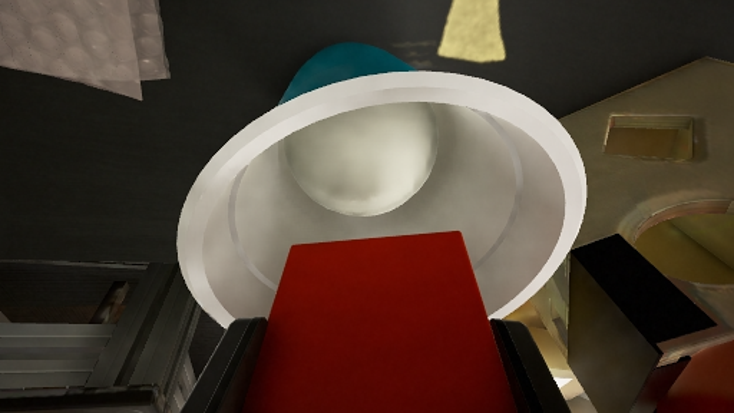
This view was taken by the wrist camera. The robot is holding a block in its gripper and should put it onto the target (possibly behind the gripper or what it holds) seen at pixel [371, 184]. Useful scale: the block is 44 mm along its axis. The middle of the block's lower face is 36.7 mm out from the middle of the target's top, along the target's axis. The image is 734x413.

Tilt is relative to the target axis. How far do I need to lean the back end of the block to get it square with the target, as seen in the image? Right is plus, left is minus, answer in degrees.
9°
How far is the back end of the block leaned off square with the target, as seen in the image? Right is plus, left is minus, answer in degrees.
-9°
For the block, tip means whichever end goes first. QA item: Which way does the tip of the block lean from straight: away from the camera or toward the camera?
The tip leans 3° away from the camera.
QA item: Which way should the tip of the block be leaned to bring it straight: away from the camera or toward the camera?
The tip should be leaned 3° toward the camera.
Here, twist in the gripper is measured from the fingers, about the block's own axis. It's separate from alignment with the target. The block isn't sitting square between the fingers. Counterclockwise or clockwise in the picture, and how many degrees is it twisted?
Counterclockwise, 6°
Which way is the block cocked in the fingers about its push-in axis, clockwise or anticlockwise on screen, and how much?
anticlockwise, 6°
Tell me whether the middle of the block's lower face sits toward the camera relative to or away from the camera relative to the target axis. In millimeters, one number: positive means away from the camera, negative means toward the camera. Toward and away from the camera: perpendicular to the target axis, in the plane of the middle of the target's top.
11.9
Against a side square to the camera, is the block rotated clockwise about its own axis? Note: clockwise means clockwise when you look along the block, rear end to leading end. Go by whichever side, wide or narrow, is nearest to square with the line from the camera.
No
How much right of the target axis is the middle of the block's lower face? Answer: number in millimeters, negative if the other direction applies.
-3.9
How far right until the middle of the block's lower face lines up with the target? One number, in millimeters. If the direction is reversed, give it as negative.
3.9
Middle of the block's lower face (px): (382, 289)
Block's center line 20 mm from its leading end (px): (383, 356)
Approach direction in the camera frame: [-0.13, -0.63, 0.77]
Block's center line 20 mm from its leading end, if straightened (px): (396, 356)
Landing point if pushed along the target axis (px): (366, 210)
